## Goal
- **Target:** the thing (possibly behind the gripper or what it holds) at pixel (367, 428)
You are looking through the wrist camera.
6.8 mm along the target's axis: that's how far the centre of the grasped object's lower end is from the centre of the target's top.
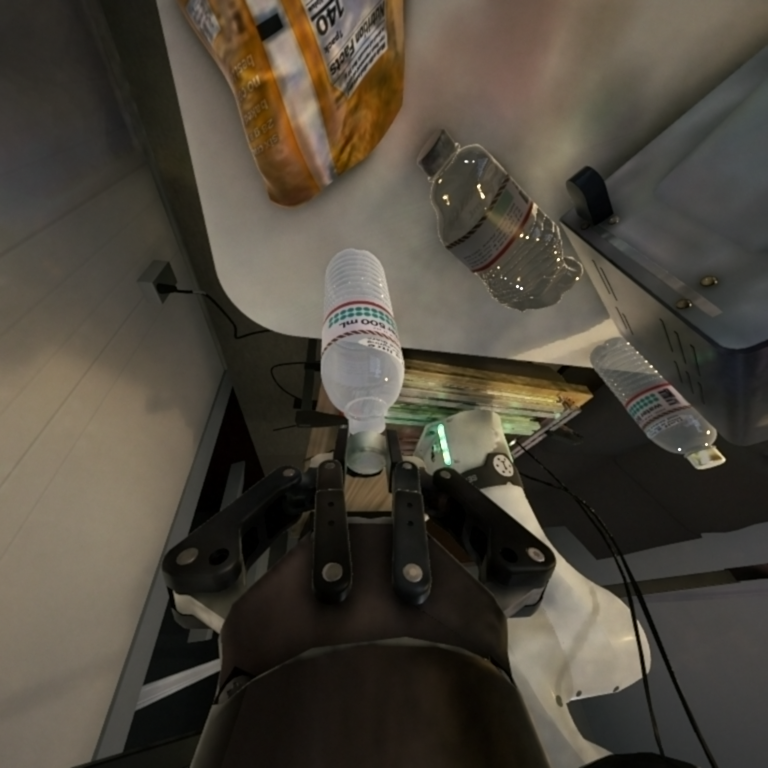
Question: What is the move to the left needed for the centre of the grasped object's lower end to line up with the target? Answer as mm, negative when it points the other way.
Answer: -0.7

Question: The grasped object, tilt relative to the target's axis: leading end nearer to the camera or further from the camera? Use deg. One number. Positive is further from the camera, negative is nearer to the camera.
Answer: 13

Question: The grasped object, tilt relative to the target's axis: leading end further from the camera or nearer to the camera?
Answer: Further

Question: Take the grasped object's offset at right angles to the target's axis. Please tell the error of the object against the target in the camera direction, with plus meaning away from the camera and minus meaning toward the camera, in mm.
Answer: +9.9 mm

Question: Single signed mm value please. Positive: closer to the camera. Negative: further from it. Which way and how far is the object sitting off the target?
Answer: -9.9

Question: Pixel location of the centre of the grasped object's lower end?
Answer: (367, 444)

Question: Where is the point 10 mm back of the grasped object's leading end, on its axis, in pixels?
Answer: (367, 457)

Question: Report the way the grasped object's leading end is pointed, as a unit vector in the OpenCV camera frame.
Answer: [-0.02, -0.62, 0.79]

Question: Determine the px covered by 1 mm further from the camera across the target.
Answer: 0.8

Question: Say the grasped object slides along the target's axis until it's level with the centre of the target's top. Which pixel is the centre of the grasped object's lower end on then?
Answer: (366, 435)

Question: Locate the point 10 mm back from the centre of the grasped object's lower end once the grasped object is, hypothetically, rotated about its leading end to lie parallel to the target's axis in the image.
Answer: (368, 458)

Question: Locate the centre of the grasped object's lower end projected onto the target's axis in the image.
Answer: (368, 437)
